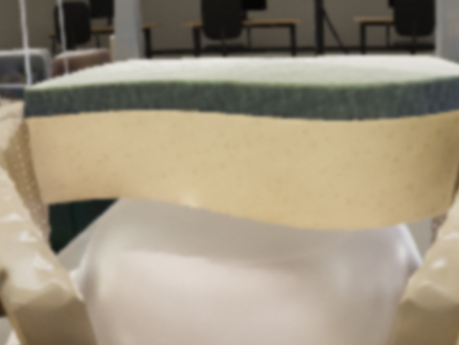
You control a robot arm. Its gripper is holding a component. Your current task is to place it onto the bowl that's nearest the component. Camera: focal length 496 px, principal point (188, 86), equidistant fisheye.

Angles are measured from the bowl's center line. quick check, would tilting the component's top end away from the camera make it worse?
yes
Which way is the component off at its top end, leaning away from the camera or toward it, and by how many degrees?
Away from the camera, 2.6°
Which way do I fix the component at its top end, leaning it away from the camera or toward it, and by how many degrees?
Toward the camera, 2.6°
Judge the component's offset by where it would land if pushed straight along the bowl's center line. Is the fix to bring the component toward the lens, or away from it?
Toward the lens, 8.6 mm.
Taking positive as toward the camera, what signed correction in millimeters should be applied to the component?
+8.6 mm
